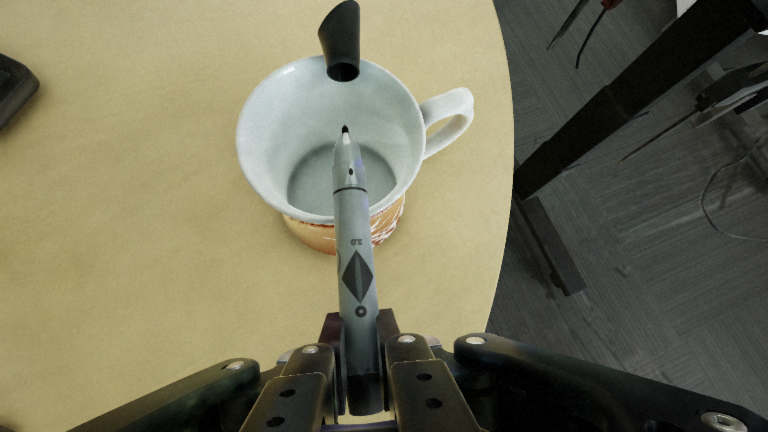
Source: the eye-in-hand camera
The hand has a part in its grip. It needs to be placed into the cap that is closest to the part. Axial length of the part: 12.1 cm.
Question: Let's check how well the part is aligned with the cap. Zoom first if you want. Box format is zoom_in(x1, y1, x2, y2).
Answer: zoom_in(270, 30, 450, 210)
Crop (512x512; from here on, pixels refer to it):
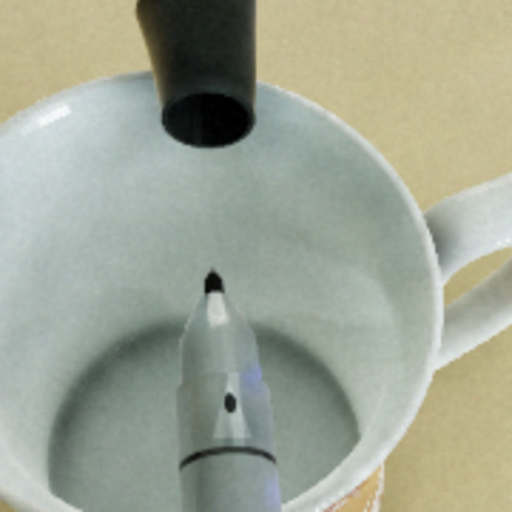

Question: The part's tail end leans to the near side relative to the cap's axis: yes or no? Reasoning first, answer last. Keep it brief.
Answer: If it were straight, the part would be seen about 60° from end-on
It's seen about 55° from end-on
Its tail end leans 60 - 55 = 5° to the near side, so its leading end points to the far side
Final answer: yes

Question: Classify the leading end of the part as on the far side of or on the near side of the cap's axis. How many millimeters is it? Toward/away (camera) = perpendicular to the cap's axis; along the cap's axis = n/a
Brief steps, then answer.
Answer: Leading end at (212, 266), cap at (208, 120)
Gap along the axis ≈ 26.5 mm
Pushed straight in, it lands at (209, 130)
Its miss has a component of 9.9 px to the far side
Scale that way ≈ 3.83 px/mm
Offset = 9.9 / 3.83 = 2.6 mm
Final answer: far side, 2.6 mm

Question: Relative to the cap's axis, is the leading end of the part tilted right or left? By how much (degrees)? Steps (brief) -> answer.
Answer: Leading end at (212, 266)
30 mm back along its center line: (224, 429)
If it were straight, that would be at (215, 435)
The difference has a component of 9.3 px right
At about 6.39 px/mm, that's 9.3 / 6.39 = 1.5 mm
Its tail end leans asin(1.5 / 30) = 3° that way, so its leading end points left
Final answer: left, 3 degrees
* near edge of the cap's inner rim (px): (208, 91)
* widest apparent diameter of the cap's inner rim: 83 px
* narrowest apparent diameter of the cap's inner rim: 53 px
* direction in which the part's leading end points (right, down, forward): [-0.10, -0.94, 0.34]
